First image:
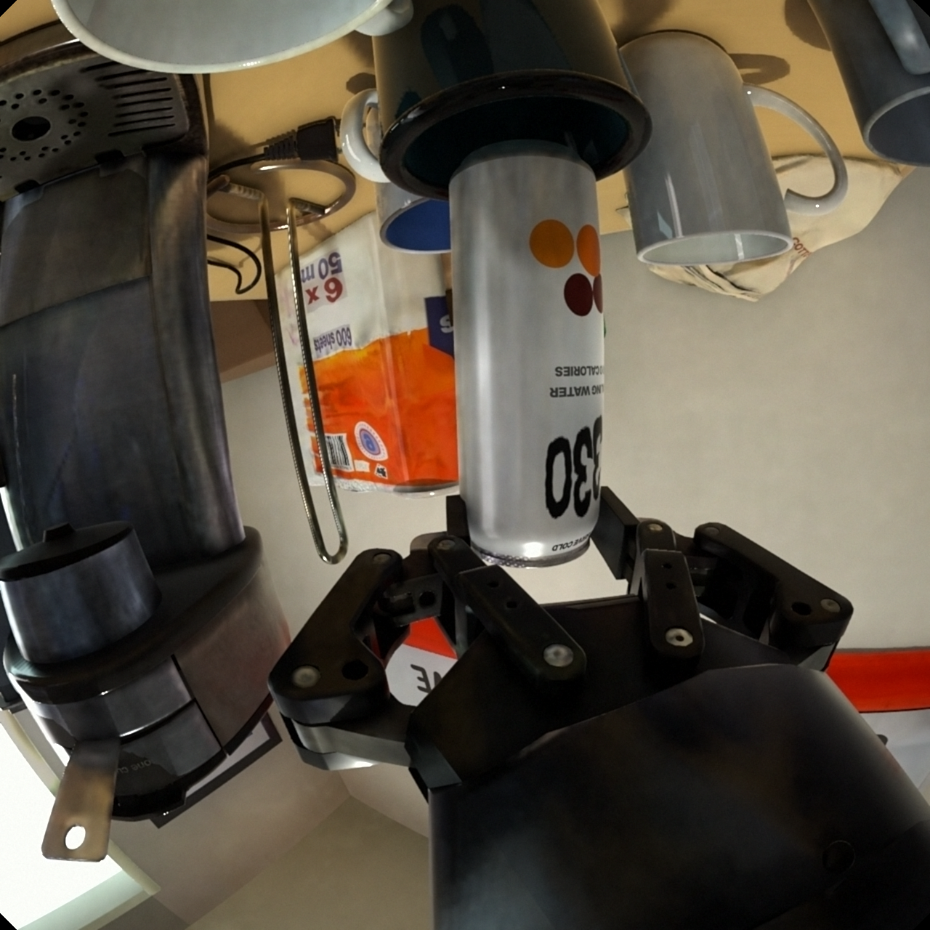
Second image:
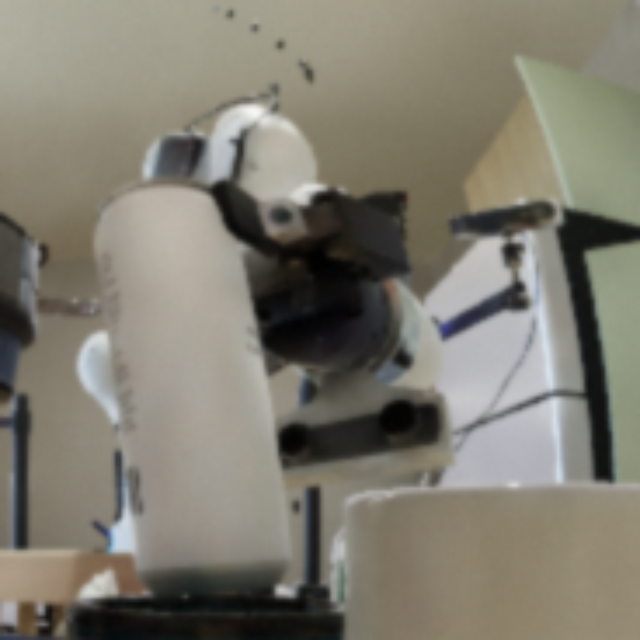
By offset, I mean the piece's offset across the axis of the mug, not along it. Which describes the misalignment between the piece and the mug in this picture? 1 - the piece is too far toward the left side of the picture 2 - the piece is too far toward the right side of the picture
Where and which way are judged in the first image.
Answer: 2

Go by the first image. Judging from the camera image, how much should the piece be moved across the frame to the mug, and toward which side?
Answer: 0.7 mm toward the left

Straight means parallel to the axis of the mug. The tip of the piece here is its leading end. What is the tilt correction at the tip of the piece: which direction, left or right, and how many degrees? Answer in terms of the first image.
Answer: Left, 6°
